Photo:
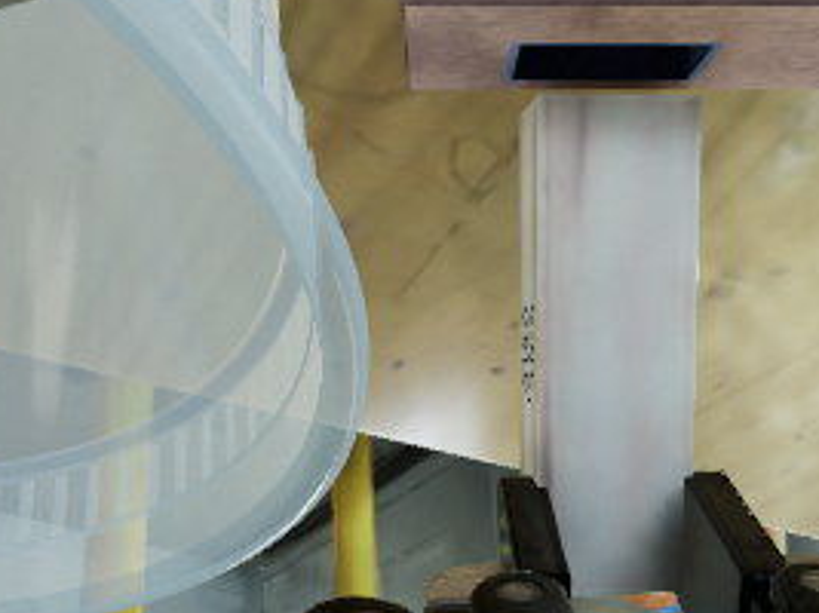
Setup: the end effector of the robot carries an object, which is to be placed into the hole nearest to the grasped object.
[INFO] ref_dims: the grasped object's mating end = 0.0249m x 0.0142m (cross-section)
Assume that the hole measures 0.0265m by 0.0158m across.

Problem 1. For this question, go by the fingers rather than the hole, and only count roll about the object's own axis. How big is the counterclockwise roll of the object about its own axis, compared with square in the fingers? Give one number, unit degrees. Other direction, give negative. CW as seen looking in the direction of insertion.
-7
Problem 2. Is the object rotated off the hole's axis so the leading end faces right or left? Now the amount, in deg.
0°
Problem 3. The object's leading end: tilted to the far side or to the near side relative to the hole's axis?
Near side
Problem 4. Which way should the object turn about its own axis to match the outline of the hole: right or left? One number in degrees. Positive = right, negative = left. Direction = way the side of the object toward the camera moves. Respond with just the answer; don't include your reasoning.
-7
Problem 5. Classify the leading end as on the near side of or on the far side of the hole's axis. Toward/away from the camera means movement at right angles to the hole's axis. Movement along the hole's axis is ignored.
Far side
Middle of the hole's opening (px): (608, 63)
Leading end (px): (608, 104)
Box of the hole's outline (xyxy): [511, 44, 715, 80]
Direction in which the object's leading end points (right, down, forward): [-0.02, -0.98, -0.17]
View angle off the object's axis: 78°
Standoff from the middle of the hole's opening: 3.4 mm
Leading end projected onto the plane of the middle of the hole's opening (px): (608, 80)
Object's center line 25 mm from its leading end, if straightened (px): (605, 273)
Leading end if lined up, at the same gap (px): (607, 88)
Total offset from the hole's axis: 8.4 mm
